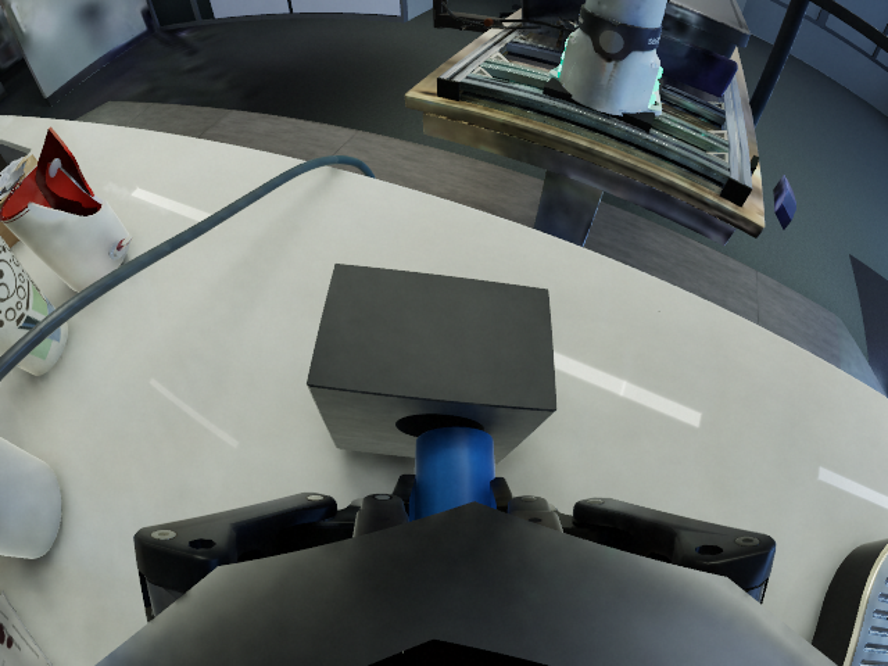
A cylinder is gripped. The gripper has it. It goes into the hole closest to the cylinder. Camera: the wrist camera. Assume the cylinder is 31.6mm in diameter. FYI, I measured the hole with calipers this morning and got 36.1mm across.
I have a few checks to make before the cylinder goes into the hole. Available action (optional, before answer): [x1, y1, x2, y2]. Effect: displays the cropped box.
[310, 340, 550, 580]
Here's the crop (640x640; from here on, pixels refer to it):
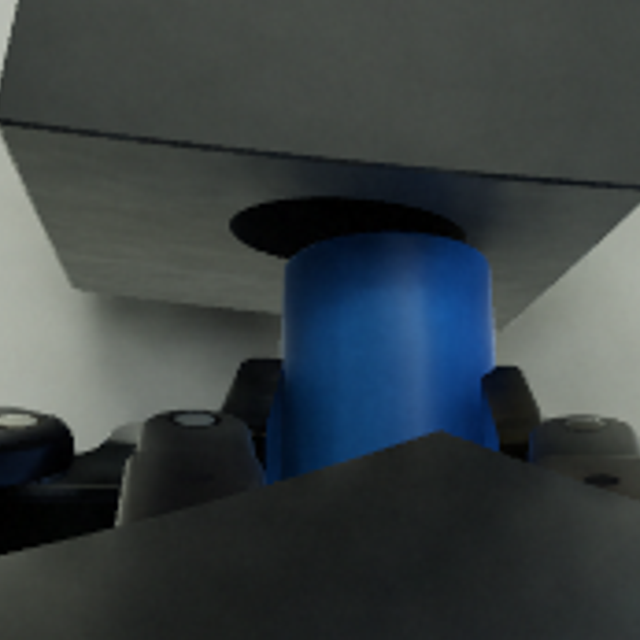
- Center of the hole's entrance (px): [347, 236]
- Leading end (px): [386, 269]
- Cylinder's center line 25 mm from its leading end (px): [388, 428]
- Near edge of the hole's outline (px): [347, 197]
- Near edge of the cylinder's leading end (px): [390, 228]
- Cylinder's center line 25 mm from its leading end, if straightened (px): [377, 431]
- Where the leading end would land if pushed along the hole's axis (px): [388, 241]

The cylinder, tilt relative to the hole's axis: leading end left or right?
Left

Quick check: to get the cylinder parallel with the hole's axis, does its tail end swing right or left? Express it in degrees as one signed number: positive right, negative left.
-3.3

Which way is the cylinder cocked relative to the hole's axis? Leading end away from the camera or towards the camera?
Away

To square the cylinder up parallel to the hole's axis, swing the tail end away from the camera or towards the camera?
Away
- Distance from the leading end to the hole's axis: 6.5 mm
